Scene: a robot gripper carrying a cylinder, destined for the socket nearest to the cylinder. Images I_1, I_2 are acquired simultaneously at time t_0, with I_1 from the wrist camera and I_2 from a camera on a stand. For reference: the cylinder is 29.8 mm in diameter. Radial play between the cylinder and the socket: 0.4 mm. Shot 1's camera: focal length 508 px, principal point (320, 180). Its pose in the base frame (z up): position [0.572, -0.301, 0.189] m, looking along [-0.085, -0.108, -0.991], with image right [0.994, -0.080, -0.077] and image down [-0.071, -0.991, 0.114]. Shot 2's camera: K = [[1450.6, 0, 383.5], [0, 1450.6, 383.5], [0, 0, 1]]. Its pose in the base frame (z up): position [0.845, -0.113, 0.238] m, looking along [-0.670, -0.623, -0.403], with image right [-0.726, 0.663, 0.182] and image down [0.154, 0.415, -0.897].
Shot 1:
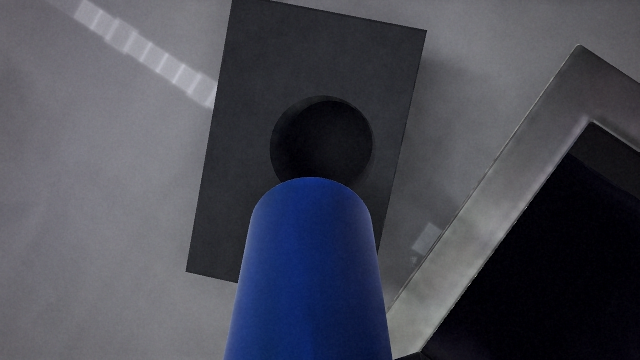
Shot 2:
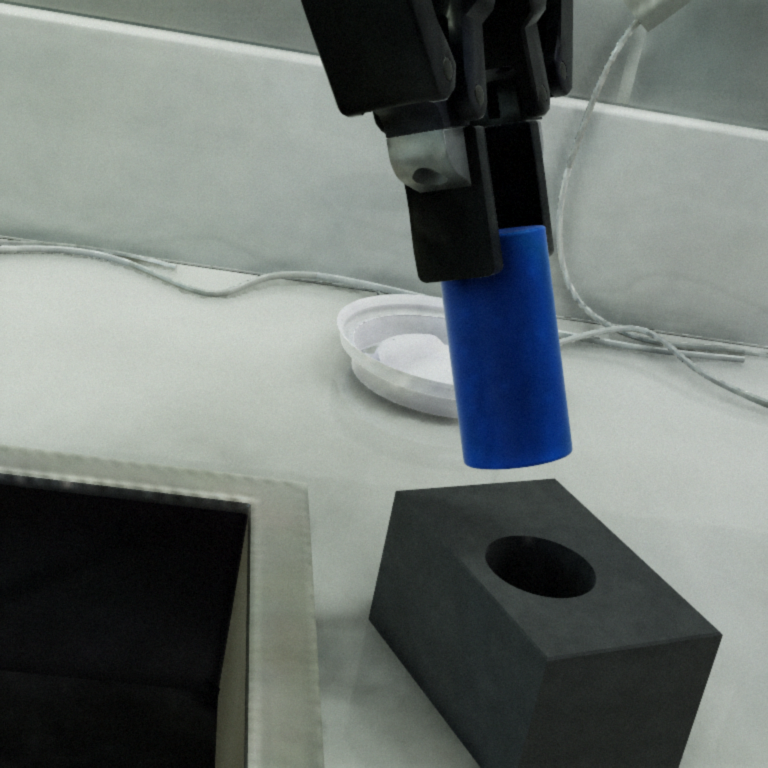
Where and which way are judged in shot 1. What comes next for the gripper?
Swing the cylinder's rear end 4 deg left and 24 deg up in the image, pivoting on its leading end. Shift the cylinder 1.0 mm right and 17.9 mm up in the image. Then slide it straight in.
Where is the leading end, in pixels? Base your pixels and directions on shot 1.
(310, 228)
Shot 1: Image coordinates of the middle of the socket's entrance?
(322, 149)
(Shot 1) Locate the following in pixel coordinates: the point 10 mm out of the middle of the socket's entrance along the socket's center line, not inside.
(319, 151)
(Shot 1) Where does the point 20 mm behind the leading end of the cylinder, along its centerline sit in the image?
(309, 285)
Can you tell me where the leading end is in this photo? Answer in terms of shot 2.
(518, 457)
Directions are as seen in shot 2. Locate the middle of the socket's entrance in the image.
(540, 565)
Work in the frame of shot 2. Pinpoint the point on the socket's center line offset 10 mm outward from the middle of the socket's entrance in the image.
(549, 534)
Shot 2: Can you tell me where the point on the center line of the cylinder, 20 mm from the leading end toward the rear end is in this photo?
(509, 384)
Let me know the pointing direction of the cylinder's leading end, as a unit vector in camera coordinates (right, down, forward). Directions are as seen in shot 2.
[0.13, 0.98, 0.14]
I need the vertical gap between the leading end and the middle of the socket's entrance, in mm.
23.8
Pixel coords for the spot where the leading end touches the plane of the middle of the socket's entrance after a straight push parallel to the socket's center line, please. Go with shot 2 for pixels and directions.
(499, 532)
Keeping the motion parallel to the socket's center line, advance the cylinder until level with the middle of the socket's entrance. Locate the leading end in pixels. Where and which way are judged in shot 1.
(318, 211)
